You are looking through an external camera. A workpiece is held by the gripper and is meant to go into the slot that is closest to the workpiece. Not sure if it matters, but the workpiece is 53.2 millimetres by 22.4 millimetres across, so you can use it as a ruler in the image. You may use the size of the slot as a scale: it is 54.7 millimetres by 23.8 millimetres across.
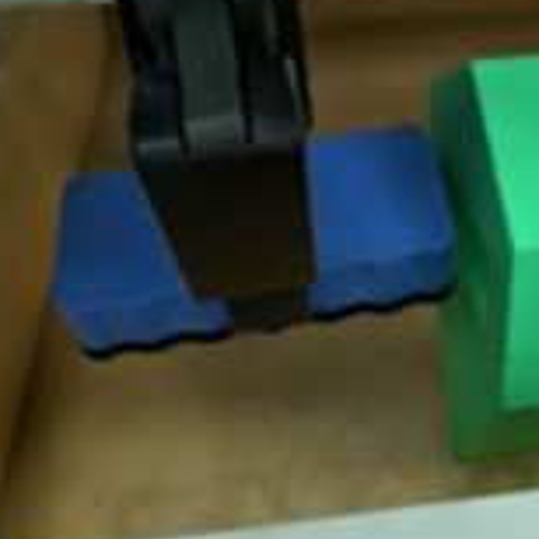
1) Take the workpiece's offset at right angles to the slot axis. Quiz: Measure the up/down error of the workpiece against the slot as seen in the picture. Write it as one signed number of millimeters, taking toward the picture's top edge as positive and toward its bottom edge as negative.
+8.2 mm

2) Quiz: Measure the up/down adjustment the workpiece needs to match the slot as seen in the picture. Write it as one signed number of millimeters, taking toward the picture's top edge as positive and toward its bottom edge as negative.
-8.2 mm

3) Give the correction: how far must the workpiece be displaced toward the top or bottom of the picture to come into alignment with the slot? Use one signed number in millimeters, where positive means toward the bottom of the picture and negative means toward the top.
+8.2 mm

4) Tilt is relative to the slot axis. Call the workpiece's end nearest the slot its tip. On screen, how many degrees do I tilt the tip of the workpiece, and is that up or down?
2.8°, down

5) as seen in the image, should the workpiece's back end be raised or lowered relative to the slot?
it should be raised.

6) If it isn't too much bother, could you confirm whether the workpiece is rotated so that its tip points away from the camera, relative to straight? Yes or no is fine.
No

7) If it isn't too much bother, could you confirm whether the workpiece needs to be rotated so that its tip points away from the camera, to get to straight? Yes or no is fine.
Yes

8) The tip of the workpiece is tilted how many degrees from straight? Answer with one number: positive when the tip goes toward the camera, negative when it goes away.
+2.7°
